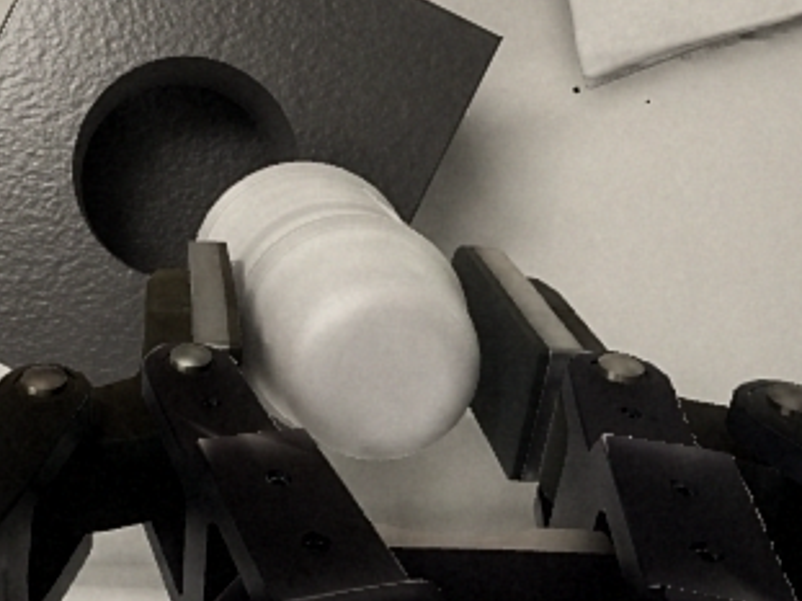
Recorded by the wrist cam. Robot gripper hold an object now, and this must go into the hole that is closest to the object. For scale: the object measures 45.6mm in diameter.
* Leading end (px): (299, 269)
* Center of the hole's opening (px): (185, 169)
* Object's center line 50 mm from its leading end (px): (349, 331)
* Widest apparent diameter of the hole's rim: 228 px
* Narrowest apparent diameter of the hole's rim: 225 px
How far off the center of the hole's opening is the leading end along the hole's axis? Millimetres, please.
Can't tell exactly from nearly end-on: probably 5 to 27 mm. A look from the side would help.
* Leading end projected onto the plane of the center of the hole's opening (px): (292, 269)
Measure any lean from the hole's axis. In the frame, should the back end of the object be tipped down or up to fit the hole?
up
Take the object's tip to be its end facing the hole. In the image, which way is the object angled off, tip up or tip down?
Tip up
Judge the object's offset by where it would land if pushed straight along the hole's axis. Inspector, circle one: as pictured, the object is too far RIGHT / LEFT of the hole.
Right
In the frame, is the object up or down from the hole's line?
It's down from the line in the frame.
